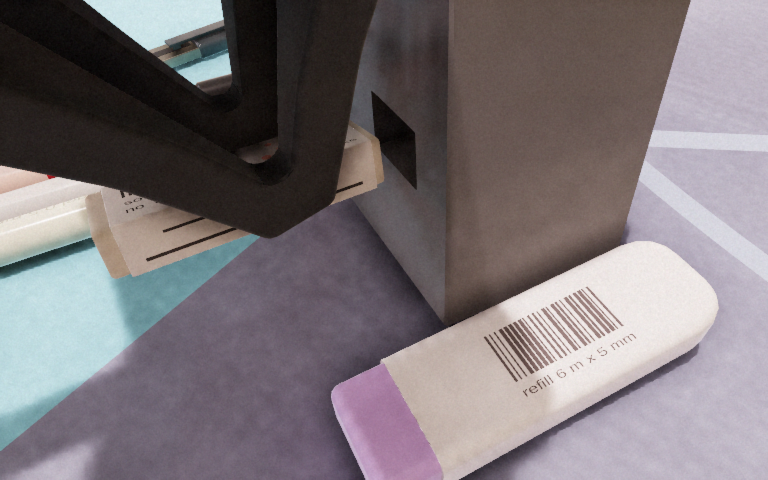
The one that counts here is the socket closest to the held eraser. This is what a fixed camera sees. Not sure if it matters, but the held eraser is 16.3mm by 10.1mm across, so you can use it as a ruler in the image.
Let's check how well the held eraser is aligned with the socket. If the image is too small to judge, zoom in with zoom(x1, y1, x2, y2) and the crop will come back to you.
zoom(90, 0, 550, 460)
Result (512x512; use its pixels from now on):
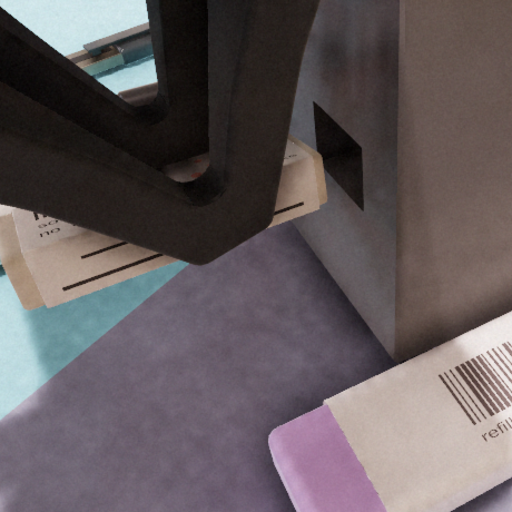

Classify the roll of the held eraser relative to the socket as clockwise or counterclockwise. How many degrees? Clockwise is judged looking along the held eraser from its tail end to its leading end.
8° counterclockwise

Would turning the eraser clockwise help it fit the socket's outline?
Yes.

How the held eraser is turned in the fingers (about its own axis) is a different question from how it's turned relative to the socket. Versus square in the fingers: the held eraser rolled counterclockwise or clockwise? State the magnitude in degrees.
17° counterclockwise

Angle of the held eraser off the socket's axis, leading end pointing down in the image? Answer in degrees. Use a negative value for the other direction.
-1

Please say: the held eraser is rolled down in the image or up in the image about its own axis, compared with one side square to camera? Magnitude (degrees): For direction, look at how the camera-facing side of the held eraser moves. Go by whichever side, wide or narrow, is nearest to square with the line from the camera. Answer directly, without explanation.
26° down

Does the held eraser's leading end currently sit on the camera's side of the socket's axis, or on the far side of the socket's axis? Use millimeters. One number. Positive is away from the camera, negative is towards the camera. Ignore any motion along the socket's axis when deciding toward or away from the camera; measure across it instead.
0

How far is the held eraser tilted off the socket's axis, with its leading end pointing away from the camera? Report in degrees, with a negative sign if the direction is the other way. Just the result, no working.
+3

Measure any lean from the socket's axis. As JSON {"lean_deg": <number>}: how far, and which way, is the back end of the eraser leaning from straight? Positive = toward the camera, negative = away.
{"lean_deg": 3}

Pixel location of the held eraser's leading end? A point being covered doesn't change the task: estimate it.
(306, 164)

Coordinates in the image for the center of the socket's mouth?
(337, 155)

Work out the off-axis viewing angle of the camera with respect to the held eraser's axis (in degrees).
69

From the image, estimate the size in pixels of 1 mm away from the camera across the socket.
1.9

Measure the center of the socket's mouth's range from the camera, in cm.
11.6 cm

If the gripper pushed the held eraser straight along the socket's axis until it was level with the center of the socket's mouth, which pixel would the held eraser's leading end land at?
(336, 154)

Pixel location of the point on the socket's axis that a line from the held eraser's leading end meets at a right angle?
(306, 164)

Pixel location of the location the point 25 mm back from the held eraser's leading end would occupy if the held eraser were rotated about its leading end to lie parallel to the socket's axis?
(170, 206)
